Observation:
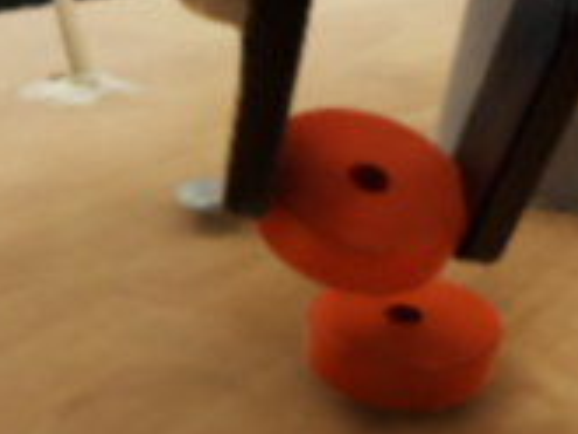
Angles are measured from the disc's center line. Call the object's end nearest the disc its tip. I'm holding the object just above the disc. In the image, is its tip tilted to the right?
No

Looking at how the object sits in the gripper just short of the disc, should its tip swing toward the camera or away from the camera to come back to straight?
Its tip should swing 16° toward the camera.

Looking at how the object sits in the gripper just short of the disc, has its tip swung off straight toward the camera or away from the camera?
Its tip has swung 16° away from the camera.

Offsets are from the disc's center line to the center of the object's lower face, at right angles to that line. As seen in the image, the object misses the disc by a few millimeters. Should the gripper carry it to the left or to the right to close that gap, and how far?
To the right, 11.7 mm

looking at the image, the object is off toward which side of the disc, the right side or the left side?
the left side

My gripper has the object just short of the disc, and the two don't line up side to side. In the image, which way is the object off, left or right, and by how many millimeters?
Left, 11.7 mm
